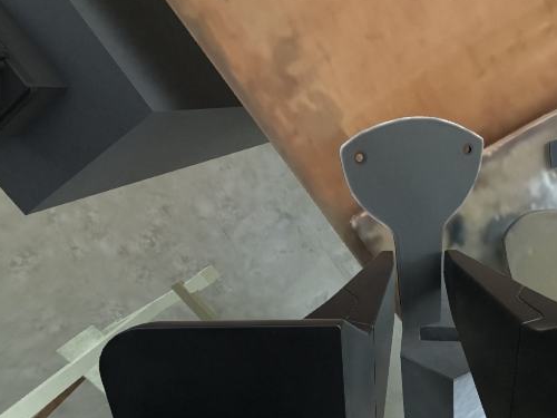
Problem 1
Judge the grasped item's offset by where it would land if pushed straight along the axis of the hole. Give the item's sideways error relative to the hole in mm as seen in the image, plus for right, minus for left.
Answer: -9.6 mm

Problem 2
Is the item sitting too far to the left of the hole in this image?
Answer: Yes

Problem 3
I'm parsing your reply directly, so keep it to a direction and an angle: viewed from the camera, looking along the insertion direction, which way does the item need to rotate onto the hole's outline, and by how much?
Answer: clockwise 23°

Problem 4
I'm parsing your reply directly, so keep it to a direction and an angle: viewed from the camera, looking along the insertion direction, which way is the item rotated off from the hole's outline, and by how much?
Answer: counterclockwise 23°

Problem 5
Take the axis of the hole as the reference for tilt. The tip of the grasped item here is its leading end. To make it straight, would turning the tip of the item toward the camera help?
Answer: No

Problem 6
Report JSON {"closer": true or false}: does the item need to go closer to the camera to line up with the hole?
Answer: {"closer": false}

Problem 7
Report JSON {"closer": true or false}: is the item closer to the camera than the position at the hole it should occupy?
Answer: {"closer": true}

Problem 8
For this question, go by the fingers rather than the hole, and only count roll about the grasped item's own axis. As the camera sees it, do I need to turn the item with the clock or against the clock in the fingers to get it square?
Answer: with

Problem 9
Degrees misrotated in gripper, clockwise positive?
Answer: -16°

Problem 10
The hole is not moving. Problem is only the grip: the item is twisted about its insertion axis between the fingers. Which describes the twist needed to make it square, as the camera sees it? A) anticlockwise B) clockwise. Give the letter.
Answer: B
